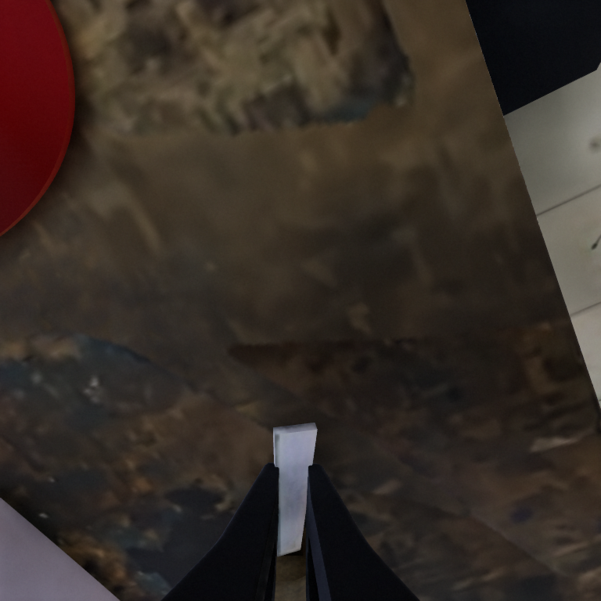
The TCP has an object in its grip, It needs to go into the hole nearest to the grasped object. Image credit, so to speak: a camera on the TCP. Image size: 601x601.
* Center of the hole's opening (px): (286, 550)
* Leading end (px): (287, 550)
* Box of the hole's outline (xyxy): [268, 544, 303, 555]
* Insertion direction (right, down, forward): [0.01, 0.93, 0.36]
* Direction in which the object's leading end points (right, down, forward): [-0.05, 0.92, 0.38]
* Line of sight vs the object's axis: 38°
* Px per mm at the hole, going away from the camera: 3.5
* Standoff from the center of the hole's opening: 1.7 mm
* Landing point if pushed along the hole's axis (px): (288, 556)
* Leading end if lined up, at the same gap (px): (286, 545)
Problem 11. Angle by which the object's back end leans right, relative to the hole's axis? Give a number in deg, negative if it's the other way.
+3
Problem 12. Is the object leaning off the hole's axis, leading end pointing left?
Yes
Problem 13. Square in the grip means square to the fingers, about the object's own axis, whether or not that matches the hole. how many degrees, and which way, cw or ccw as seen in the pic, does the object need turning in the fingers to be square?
11° cw
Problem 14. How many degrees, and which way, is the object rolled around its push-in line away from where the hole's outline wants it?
12° counterclockwise.
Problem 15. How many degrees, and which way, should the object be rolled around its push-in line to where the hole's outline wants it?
12° clockwise.
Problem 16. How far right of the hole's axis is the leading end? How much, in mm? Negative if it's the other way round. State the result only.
+0.4
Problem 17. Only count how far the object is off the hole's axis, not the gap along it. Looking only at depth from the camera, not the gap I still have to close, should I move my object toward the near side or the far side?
Toward the far side.
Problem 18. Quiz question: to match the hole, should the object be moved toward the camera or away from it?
Away from it
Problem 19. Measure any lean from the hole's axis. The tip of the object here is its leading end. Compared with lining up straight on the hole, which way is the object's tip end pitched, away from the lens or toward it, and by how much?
Away from the lens, 2°
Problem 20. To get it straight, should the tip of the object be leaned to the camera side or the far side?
Lean it 2° to the camera side.
